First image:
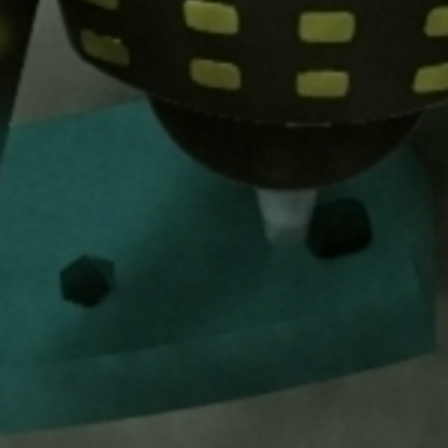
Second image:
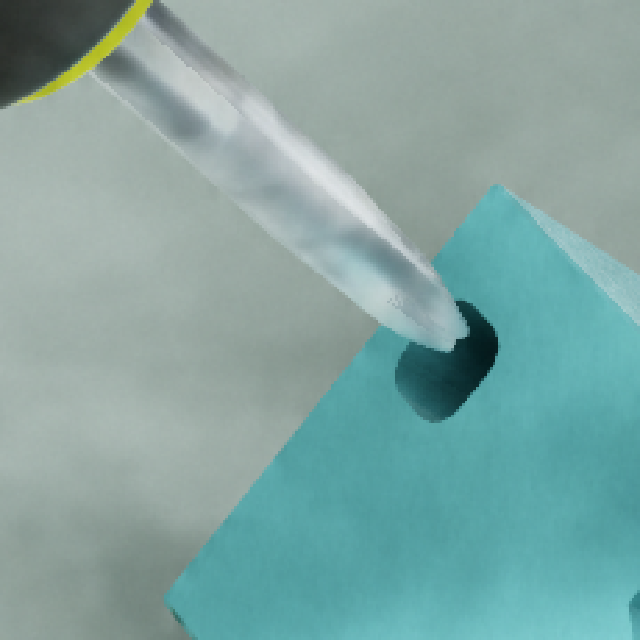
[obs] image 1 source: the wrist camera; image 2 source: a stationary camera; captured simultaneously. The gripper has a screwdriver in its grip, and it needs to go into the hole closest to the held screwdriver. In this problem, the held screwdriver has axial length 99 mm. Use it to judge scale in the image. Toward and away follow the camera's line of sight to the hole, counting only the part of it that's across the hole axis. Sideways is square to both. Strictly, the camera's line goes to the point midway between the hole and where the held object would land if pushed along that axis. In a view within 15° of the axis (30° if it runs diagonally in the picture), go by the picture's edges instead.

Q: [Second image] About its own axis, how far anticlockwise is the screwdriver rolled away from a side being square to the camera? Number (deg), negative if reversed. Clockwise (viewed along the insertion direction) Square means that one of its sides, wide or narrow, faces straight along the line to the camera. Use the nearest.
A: -10
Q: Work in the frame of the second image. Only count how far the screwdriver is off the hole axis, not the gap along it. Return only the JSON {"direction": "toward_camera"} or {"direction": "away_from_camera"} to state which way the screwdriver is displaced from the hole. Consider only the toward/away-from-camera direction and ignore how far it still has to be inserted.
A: {"direction": "toward_camera"}
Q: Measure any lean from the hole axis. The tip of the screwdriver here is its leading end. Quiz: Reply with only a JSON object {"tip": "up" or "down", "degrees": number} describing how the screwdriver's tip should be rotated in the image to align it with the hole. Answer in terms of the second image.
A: {"tip": "up", "degrees": 9}
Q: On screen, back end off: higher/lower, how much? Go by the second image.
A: Higher, 9°
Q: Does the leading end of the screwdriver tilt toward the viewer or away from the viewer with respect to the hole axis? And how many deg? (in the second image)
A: Toward, 8°
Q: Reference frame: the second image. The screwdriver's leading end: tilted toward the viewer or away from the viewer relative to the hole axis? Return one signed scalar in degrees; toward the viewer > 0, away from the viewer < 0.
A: 8
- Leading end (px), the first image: [285, 237]
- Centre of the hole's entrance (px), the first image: [337, 228]
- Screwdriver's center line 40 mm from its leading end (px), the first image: [287, 69]
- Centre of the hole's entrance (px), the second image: [446, 360]
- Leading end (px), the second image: [453, 334]
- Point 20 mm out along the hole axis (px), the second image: [245, 239]
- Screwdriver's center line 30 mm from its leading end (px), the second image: [151, 58]
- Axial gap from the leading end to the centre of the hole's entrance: 6 mm
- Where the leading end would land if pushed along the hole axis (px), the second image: [513, 371]
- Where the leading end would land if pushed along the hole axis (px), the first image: [294, 259]
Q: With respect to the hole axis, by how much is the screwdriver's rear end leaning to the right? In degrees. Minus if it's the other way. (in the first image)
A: 8
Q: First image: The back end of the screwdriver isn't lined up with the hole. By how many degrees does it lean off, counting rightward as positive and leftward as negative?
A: +8°
